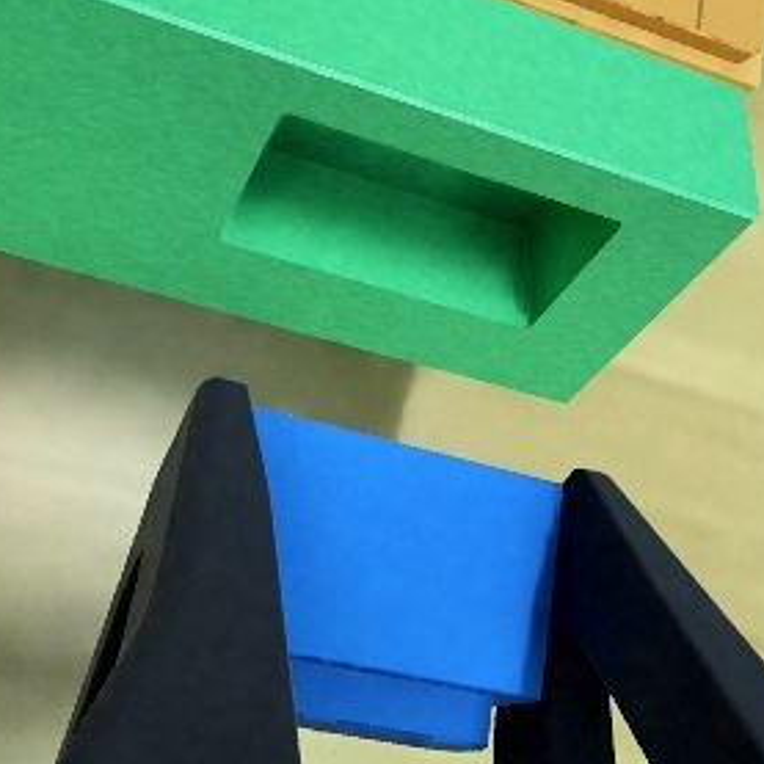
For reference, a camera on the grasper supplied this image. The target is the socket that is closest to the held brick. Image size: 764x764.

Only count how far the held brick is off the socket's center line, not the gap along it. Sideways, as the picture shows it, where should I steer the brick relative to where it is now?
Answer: Further right

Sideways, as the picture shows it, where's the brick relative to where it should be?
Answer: Too far left

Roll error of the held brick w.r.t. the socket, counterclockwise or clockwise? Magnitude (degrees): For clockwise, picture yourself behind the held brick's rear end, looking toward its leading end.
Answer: Clockwise, 1°

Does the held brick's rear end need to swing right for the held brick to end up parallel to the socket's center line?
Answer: Yes

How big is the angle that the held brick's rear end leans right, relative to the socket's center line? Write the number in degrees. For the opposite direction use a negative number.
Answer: -6

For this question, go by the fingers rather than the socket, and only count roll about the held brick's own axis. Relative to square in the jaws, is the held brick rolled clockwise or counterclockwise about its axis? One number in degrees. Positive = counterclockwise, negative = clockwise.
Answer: -1

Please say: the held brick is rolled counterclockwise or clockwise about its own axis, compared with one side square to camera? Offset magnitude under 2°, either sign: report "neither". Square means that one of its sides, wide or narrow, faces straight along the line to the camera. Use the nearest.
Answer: Clockwise

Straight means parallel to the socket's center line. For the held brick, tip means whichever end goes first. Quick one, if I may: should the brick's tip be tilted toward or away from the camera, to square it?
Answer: Away

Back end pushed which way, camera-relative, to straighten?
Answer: Toward the camera.

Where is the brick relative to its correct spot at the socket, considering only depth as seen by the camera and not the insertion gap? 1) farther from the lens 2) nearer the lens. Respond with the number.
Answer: 2

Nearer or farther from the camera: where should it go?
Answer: farther

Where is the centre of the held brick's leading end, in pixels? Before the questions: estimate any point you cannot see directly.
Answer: (373, 462)

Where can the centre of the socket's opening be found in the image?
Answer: (418, 231)

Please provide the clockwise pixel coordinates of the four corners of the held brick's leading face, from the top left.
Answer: (181, 440), (231, 399), (570, 485), (490, 513)

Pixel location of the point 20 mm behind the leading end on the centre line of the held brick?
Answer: (342, 684)

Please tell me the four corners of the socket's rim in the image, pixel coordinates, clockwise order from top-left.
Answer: (283, 111), (625, 222), (528, 330), (216, 240)

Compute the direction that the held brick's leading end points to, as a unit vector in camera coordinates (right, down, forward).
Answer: [0.13, -0.96, 0.26]

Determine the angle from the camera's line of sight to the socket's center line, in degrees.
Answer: 51°

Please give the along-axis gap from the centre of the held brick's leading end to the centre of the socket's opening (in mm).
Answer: 29 mm

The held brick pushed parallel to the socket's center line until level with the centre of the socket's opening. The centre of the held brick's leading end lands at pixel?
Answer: (384, 208)

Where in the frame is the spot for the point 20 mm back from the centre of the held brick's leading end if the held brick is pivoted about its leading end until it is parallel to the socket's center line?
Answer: (365, 671)

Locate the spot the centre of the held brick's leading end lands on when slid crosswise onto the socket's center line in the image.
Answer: (411, 481)
